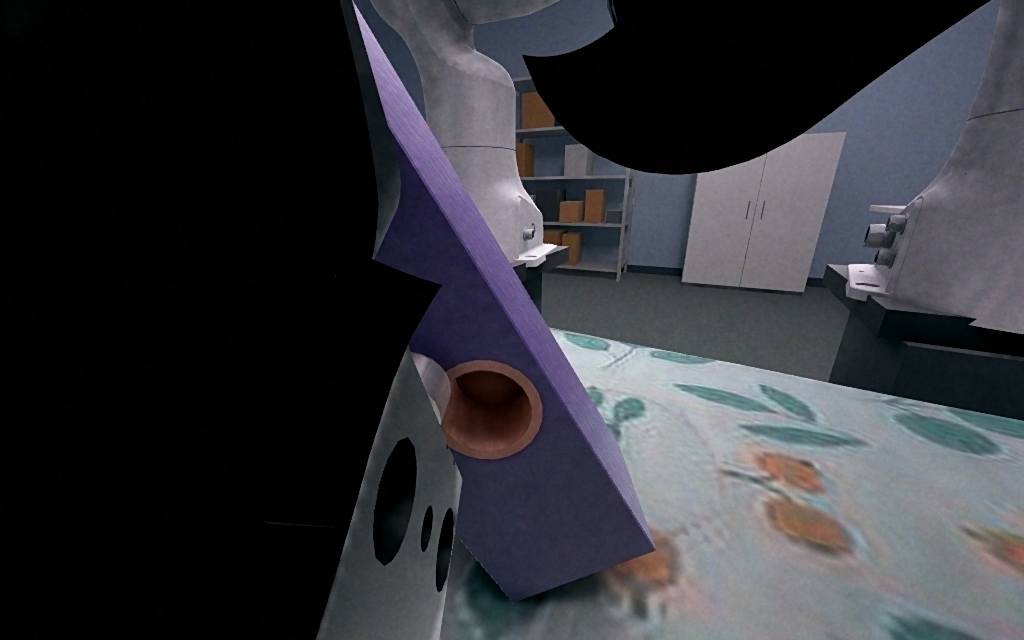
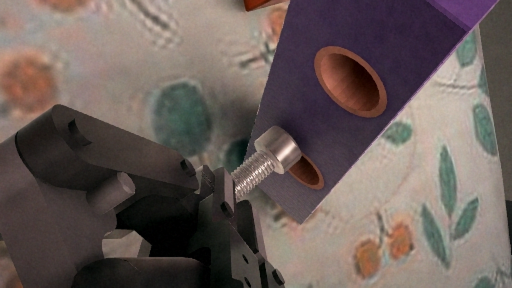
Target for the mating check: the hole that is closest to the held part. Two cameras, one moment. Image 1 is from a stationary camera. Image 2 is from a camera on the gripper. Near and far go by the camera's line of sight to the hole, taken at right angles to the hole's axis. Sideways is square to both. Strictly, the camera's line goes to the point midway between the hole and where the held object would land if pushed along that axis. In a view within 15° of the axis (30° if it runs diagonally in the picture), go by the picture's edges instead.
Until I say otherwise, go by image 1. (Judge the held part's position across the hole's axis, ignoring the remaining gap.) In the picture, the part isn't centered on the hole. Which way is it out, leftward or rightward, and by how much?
Leftward, 16.7 mm
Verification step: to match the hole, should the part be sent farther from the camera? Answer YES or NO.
YES
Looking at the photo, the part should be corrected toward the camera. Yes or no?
No
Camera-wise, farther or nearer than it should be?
Nearer
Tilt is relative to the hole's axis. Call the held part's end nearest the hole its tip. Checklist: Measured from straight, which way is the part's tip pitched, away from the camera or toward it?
The tip is pitched 7° toward the camera.
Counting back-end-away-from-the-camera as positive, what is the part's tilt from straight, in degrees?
7 degrees
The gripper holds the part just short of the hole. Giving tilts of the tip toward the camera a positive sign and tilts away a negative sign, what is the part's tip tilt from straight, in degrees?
+7°
